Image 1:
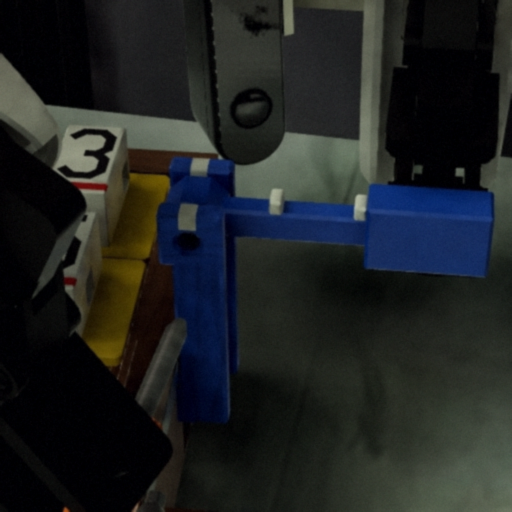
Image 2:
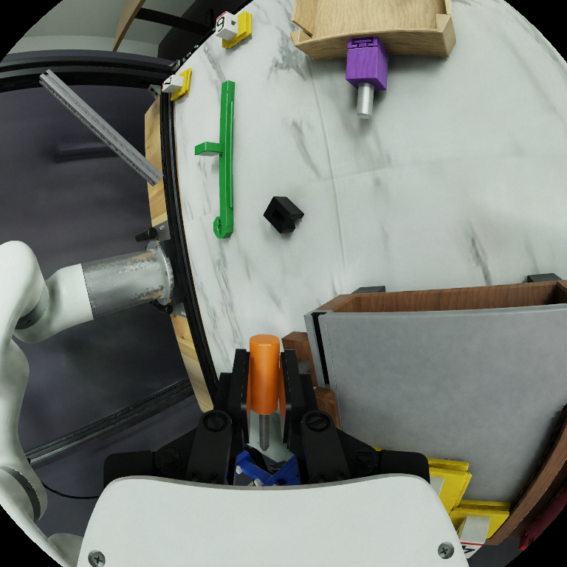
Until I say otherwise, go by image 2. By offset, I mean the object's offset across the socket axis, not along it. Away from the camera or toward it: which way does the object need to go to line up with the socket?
toward

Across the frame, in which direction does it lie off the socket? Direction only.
left

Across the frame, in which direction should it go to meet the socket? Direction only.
right

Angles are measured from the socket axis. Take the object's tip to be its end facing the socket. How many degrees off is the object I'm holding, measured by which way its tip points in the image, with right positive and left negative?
-13°

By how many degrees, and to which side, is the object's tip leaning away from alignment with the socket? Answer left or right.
13 degrees, left
